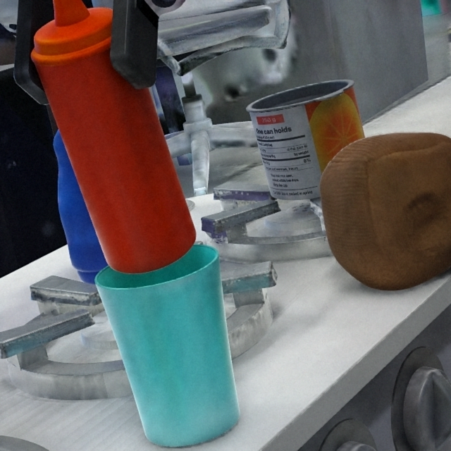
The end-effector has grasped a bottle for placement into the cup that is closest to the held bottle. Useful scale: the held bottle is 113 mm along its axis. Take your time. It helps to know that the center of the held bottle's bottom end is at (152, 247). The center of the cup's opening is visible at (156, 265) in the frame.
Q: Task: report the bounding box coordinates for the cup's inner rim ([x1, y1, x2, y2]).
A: [97, 244, 215, 287]
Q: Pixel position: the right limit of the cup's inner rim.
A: (215, 251)
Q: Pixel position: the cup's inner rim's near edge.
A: (160, 283)
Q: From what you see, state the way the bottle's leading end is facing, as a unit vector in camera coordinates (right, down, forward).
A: [0.25, 0.83, 0.50]
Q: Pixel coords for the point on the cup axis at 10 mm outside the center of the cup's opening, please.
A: (150, 240)
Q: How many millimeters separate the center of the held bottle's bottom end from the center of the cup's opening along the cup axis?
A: 7 mm
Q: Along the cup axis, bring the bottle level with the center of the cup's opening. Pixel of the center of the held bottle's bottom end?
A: (156, 265)
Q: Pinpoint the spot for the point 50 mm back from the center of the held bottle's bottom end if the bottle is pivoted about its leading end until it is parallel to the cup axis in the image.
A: (122, 119)
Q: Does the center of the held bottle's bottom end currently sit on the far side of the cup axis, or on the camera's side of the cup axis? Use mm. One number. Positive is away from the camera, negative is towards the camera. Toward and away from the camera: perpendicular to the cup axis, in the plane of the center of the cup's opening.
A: 0
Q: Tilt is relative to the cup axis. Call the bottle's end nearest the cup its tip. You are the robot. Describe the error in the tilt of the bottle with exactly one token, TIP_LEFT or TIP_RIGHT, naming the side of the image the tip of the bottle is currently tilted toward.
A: TIP_RIGHT
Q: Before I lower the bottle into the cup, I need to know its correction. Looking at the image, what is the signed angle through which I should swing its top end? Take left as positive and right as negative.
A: -6°
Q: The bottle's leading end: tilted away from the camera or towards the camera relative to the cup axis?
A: Away
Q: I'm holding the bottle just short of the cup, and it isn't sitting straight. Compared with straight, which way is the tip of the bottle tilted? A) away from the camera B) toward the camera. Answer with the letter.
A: A
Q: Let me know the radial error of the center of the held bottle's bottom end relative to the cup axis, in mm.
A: 0 mm
